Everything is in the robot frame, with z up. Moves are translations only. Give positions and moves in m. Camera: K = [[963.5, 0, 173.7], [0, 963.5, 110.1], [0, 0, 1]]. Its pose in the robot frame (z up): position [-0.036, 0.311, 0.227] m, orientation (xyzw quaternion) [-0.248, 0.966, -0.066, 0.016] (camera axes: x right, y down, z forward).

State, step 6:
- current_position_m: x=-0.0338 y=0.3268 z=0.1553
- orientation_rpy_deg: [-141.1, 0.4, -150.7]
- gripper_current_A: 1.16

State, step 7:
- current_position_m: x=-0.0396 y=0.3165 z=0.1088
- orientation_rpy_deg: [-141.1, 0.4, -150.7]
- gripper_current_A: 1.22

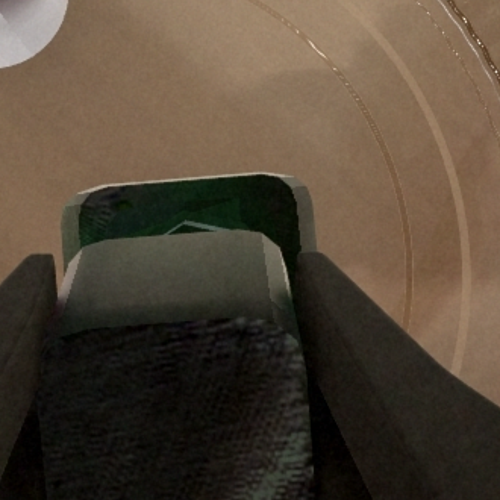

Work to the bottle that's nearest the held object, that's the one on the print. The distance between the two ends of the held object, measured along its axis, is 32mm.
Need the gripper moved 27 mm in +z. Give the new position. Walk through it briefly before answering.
Now at x=-0.0396 y=0.3165 z=0.1088
Move by x=0.0000 y=0.0000 z=0.0270
x: -0.0396 + 0.0000 = -0.0396
y: 0.3165 + 0.0000 = 0.3165
z: 0.1088 + 0.0270 = 0.1358
Answer: x=-0.0396 y=0.3165 z=0.1358

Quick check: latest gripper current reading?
1.22 A
